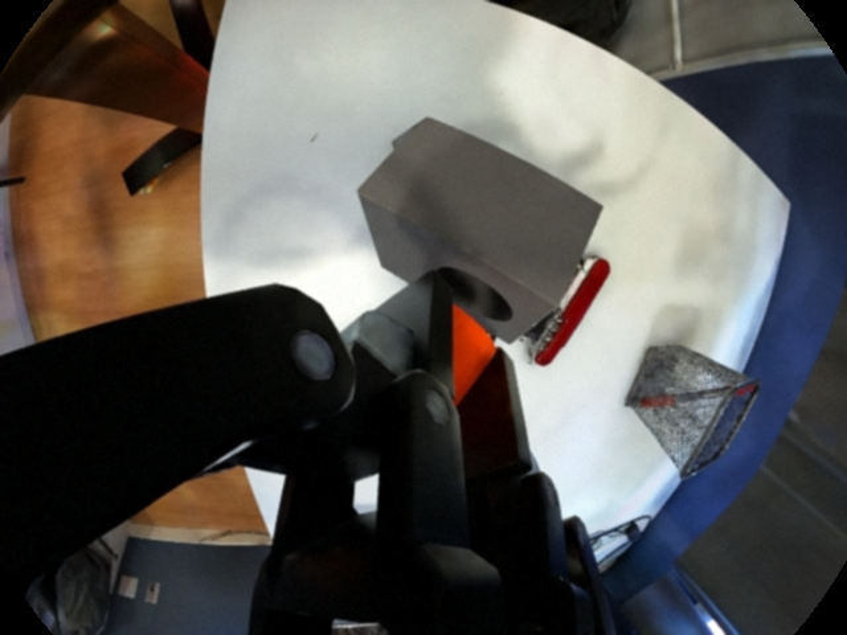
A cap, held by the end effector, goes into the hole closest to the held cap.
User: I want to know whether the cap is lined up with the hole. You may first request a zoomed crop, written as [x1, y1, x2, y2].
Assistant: [400, 180, 610, 390]
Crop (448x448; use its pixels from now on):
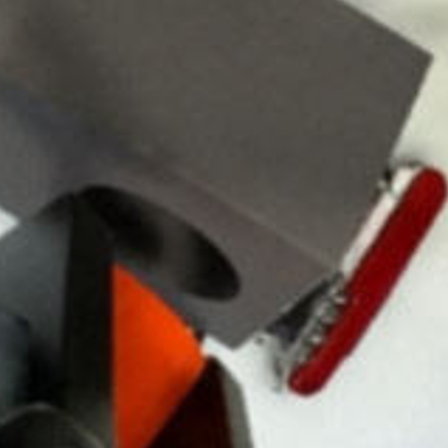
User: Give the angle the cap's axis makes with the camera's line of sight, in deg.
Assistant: 74°
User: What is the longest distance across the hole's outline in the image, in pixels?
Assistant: 189 px
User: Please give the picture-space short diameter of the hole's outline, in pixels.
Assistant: 66 px
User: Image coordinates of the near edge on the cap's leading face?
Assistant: (137, 279)
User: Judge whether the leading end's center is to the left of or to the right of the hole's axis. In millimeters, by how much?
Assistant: 0.0 mm
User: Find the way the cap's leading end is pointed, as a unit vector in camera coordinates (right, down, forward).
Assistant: [0.61, -0.76, 0.24]
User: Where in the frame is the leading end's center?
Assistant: (118, 307)
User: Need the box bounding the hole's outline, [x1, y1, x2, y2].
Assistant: [77, 185, 241, 301]
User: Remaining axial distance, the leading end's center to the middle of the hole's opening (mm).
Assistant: 13.5 mm
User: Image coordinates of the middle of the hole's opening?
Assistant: (157, 246)
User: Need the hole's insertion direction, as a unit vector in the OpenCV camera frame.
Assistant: [0.54, -0.81, 0.21]
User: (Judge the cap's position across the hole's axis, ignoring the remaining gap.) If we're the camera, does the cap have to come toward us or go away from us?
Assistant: away from us
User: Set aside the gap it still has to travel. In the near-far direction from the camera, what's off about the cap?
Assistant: It's too near the camera.
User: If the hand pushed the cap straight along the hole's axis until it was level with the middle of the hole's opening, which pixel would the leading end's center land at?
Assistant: (170, 225)
